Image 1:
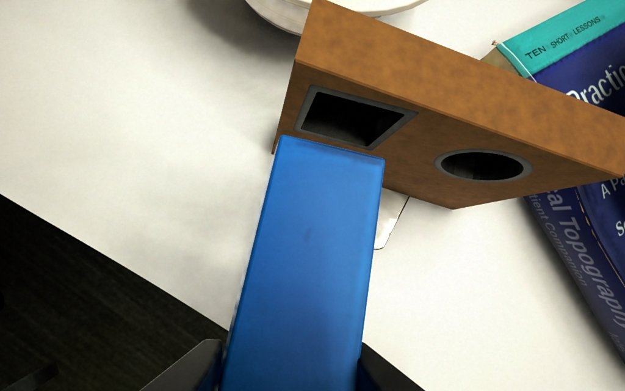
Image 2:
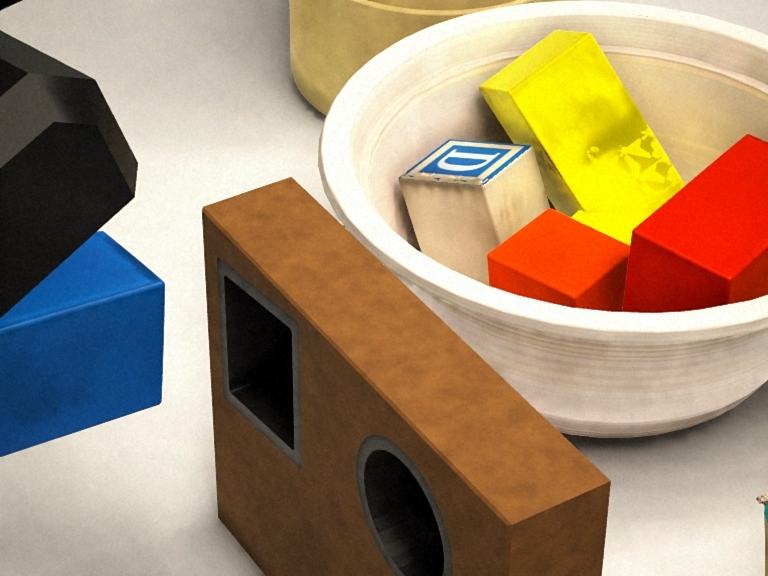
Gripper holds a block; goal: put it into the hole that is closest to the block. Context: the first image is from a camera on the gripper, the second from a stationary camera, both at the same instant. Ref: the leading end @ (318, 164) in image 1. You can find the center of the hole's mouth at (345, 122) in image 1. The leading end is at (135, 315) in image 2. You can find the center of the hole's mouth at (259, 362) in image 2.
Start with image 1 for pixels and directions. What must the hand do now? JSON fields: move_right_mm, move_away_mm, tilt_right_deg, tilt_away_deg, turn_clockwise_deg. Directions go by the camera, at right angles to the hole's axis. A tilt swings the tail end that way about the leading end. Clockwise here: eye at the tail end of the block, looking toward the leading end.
{"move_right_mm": 5.7, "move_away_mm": 18.8, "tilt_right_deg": -3, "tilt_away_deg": 4, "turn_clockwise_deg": 0}
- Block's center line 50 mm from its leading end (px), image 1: (283, 333)
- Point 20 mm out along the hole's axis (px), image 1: (334, 170)
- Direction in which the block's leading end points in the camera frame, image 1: [0.19, -0.94, 0.29]
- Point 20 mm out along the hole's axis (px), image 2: (179, 392)
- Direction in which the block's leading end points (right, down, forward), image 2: [0.82, -0.26, 0.50]
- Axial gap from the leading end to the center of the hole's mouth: 25.3 mm
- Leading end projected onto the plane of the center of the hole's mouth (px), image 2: (237, 279)
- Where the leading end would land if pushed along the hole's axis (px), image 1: (336, 93)
